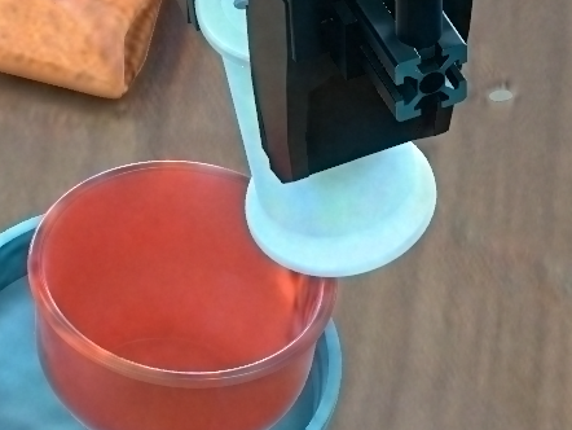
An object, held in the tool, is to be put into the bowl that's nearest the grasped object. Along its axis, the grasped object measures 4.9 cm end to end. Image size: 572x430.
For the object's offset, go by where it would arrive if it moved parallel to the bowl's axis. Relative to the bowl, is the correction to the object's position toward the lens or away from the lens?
Toward the lens
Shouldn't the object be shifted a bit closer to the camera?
Yes
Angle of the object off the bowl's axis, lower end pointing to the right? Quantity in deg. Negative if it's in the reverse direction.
14
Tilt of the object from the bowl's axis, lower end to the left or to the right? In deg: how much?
14° right
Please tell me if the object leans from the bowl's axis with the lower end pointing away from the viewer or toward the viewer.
away
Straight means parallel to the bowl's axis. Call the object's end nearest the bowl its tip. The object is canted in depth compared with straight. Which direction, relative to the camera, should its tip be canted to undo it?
Toward the camera
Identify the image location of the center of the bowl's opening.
(183, 266)
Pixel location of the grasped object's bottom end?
(341, 202)
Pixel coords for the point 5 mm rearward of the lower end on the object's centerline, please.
(336, 181)
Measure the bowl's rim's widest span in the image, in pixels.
282
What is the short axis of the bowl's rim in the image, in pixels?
199
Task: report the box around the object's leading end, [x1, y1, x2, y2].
[246, 129, 436, 277]
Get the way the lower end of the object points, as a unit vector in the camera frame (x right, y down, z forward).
[0.19, 0.66, 0.73]
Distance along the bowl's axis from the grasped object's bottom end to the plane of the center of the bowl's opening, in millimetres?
4.9 mm
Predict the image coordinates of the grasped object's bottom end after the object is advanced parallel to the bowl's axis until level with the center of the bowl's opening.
(337, 224)
